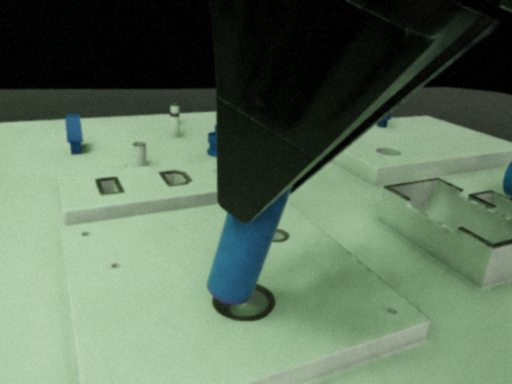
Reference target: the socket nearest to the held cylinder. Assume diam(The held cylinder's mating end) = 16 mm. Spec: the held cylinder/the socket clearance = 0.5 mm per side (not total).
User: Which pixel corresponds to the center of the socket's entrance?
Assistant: [244, 300]

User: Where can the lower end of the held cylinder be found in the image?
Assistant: [229, 288]

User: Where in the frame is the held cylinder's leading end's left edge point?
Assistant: [206, 283]

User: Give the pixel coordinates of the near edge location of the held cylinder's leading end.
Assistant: [227, 305]

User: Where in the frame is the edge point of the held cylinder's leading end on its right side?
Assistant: [252, 293]

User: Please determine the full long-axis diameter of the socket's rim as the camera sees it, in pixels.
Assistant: 49 px

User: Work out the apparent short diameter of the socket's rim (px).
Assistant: 31 px

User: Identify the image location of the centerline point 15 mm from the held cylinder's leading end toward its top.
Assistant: [240, 254]

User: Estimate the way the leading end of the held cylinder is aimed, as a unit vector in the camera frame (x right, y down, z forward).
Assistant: [-0.27, 0.84, 0.47]

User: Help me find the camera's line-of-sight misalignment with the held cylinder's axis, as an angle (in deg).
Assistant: 49°

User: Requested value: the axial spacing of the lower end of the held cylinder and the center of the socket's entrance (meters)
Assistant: 0.006 m

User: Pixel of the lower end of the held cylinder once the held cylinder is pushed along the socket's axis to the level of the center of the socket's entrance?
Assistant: [229, 303]

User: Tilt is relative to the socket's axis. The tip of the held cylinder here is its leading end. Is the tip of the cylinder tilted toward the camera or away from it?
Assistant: away

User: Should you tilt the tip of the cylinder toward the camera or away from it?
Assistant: toward

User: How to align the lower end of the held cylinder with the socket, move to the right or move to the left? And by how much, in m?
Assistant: right, 0.005 m

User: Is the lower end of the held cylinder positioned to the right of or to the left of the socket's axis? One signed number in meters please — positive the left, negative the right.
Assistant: 0.005

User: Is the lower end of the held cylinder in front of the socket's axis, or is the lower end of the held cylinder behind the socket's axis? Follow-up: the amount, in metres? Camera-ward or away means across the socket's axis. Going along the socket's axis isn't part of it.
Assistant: in front, 0.002 m

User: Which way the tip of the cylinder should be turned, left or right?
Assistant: It should be turned to the right.

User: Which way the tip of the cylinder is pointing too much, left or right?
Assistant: It points too much to the left.
